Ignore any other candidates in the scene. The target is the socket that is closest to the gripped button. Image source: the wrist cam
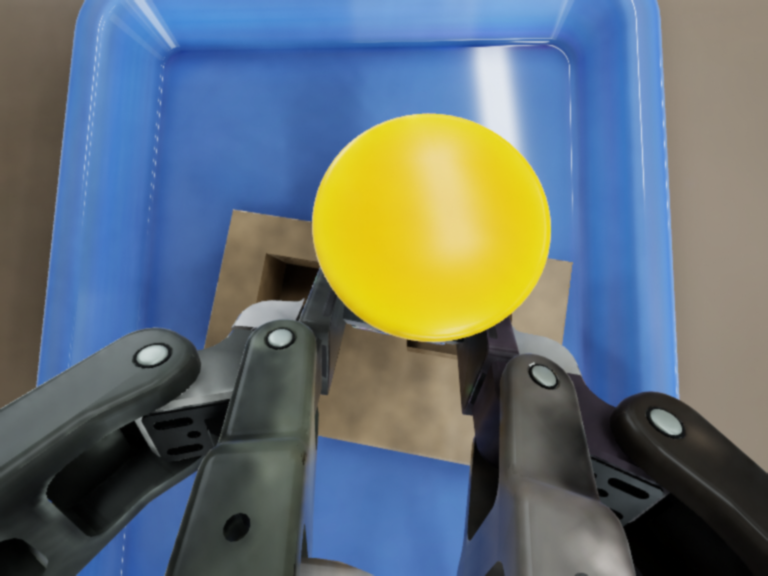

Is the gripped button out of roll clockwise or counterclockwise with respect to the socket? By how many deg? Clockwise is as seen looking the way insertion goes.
Clockwise, 1°
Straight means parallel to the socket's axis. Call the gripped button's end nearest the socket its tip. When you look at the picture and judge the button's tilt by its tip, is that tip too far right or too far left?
The tip is too far left.
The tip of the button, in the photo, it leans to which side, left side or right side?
left
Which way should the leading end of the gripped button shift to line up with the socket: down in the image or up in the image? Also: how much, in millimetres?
Down, 6 mm
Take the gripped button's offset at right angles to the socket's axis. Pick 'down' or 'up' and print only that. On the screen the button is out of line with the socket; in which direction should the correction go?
down
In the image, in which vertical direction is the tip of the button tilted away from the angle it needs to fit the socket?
Down
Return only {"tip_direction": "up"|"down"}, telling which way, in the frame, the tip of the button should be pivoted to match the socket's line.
{"tip_direction": "up"}
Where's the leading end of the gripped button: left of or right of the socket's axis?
Left
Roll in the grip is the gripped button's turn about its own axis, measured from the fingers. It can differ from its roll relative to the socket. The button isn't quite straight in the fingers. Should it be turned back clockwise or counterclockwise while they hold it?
It should be turned back counterclockwise, 3 degrees.
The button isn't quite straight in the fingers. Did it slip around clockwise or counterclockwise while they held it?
It slipped around clockwise, 3 degrees.
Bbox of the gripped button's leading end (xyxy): [349, 253, 457, 346]
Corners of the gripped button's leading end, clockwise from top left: (365, 253), (457, 271), (445, 346), (349, 327)
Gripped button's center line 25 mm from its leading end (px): (408, 284)
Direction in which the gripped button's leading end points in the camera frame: [0.00, 0.19, 0.98]
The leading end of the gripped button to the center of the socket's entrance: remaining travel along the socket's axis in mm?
Hard to tell from nearly end-on: about 9 to 24 mm. A look from the side would settle it.
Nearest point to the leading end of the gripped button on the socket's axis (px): (463, 315)
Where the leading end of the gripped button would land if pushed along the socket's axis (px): (404, 300)
